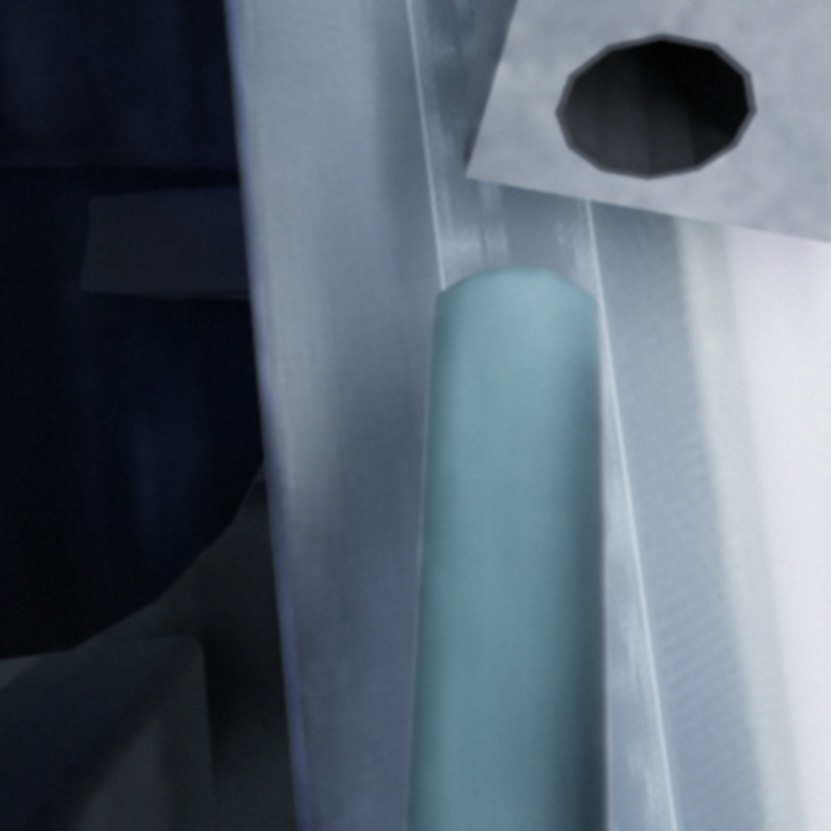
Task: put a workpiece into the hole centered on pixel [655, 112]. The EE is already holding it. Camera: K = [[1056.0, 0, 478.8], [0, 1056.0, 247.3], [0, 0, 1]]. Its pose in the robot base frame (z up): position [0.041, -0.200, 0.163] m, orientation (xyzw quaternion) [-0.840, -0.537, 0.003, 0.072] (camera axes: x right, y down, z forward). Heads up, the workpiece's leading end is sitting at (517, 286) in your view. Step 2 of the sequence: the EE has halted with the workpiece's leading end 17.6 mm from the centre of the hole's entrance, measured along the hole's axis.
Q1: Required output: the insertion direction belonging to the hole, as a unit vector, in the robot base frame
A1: [-0.73, 0.43, -0.53]

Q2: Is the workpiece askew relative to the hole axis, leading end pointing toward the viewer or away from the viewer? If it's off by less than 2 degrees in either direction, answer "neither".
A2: toward

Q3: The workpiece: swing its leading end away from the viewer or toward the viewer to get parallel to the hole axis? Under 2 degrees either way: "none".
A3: away

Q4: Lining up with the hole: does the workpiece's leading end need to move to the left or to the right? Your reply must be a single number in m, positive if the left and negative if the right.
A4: -0.0152

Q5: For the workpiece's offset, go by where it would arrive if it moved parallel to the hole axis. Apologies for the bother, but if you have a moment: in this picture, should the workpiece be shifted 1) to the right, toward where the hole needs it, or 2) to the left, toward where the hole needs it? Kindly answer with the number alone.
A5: 1

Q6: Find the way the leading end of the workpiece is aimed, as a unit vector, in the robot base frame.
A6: [-0.84, 0.46, -0.29]

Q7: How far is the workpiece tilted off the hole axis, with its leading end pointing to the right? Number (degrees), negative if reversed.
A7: 1.1

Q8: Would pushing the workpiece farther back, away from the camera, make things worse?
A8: Yes

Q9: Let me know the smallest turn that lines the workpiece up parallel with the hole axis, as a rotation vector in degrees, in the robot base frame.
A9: [-7, -14, -2]

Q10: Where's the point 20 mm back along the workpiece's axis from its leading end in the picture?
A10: (512, 476)

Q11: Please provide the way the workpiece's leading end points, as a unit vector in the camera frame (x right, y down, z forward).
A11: [0.04, -0.91, 0.41]

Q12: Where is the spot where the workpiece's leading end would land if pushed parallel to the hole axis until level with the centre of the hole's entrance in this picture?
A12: (520, 166)
